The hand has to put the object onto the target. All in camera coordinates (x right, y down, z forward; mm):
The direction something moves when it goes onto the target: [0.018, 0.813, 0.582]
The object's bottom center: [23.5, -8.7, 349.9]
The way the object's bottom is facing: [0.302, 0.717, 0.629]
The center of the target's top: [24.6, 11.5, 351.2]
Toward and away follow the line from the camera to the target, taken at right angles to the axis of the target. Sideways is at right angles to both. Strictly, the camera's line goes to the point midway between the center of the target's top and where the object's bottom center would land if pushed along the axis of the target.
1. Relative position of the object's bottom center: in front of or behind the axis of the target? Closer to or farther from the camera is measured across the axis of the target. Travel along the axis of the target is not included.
Behind

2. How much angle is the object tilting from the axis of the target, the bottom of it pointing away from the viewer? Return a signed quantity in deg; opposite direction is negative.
7

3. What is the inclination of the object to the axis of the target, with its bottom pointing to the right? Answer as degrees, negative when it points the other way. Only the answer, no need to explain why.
16

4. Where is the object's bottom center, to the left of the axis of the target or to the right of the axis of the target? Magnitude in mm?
Left, 1.5 mm
